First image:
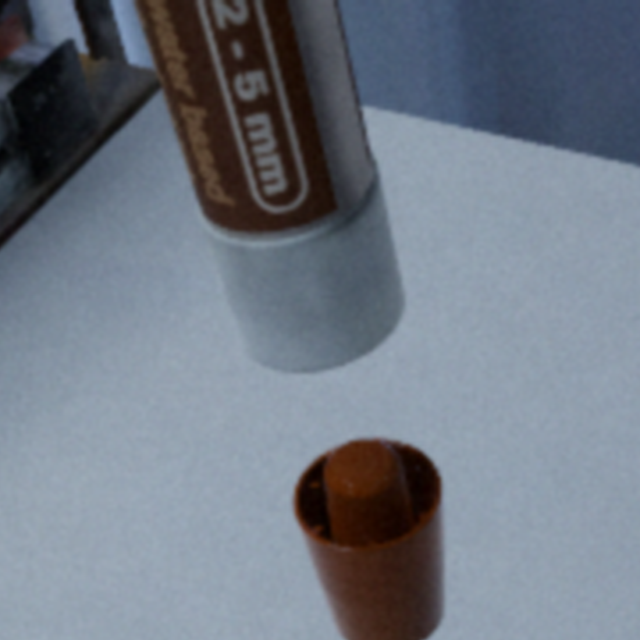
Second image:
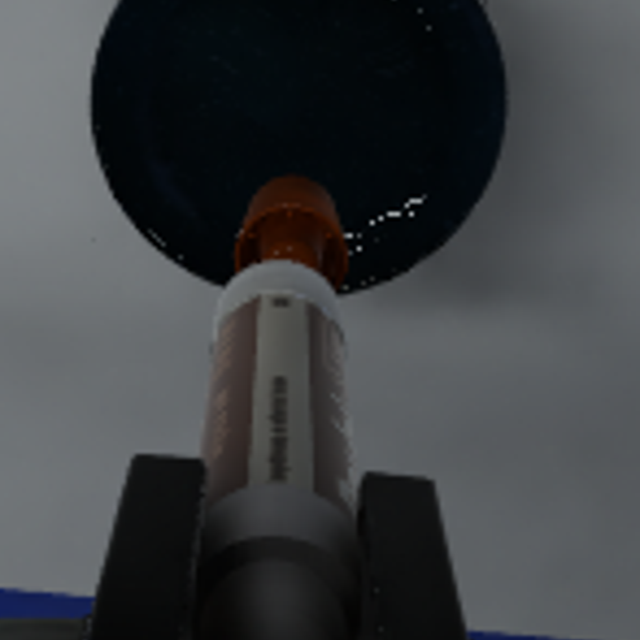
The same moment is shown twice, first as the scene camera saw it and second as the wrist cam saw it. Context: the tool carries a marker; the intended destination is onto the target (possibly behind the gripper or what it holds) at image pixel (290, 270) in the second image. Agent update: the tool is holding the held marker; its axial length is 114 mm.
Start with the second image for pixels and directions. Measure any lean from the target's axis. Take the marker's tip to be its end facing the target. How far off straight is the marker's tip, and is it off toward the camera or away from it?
4°, away from the camera
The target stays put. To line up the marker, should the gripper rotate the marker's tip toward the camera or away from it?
Rotate the tip 4° toward the camera.
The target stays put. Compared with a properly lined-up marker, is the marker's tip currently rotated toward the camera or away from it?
The tip is rotated 4° away from the camera.
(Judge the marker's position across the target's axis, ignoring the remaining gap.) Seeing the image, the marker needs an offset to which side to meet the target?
The right
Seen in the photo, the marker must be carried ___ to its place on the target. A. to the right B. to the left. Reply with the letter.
A
